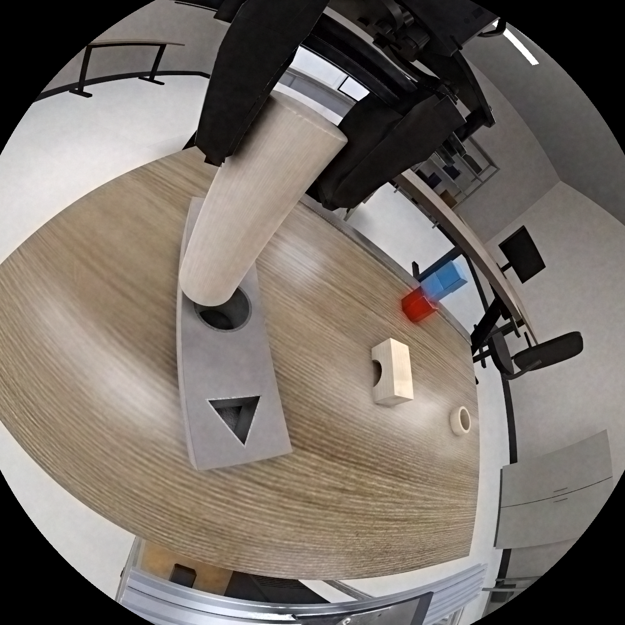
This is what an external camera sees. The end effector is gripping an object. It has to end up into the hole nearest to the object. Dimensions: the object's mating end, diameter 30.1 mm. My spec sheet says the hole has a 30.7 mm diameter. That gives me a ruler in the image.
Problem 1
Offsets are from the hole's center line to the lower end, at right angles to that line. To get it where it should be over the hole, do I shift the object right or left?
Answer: right

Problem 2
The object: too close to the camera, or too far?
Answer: Too far

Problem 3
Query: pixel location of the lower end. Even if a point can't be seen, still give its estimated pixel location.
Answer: (207, 281)

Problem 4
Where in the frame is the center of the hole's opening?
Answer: (223, 304)

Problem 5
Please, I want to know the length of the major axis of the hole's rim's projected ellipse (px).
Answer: 54

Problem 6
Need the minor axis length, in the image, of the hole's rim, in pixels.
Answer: 46

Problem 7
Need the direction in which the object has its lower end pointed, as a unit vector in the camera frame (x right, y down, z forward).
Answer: [-0.58, 0.46, 0.67]

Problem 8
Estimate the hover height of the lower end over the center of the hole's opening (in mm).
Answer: 13.0

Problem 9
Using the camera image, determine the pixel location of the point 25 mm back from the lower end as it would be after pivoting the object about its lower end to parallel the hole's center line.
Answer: (218, 247)

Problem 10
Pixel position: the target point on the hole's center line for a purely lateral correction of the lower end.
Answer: (229, 291)

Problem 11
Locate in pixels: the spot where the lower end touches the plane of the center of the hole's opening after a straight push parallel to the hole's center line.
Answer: (202, 294)
